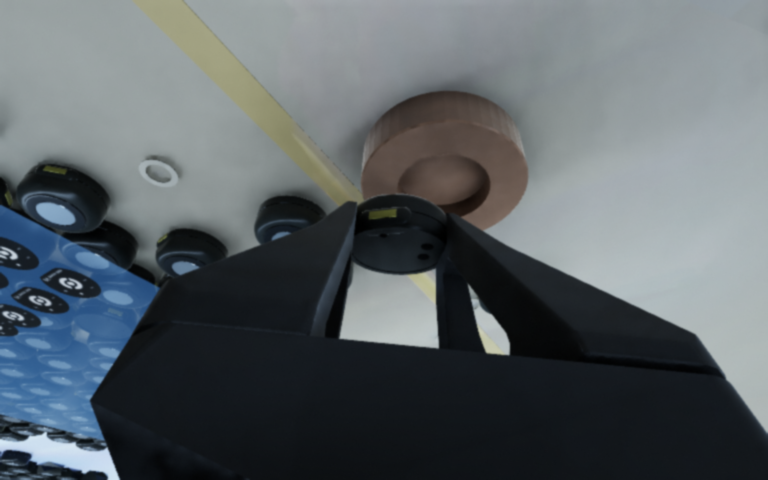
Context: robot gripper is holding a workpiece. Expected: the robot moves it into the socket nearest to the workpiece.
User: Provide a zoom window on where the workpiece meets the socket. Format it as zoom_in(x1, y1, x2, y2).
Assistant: zoom_in(270, 0, 610, 340)
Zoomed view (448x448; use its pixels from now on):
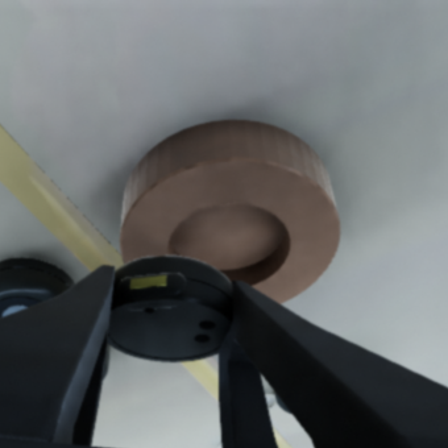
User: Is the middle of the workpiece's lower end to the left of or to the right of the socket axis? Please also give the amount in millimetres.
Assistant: 14.1 mm left
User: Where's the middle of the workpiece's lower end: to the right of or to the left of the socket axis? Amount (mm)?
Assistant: 14.1 mm left
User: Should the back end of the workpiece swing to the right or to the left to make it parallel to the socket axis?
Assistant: right
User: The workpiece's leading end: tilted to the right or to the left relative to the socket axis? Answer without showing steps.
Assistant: right
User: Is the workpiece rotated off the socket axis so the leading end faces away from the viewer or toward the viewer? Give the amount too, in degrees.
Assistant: 9° toward
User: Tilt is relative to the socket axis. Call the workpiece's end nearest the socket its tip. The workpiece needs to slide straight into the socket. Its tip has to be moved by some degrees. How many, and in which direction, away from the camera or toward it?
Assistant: 9 degrees, away from the camera.
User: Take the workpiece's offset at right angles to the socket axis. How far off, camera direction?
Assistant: 11.4 mm too close to the camera.
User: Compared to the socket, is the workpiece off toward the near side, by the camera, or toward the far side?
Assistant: Toward the near side, 11.4 mm.
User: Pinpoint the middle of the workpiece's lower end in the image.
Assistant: (169, 283)
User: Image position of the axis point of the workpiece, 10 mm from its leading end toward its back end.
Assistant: (167, 322)
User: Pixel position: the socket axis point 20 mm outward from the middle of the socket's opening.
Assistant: (232, 309)
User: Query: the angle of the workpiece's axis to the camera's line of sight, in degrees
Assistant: 58
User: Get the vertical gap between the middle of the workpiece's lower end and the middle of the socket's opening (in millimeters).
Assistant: 21.1
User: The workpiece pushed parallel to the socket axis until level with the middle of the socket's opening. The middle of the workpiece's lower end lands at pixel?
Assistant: (170, 218)
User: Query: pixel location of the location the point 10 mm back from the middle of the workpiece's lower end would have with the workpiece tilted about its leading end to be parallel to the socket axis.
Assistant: (168, 318)
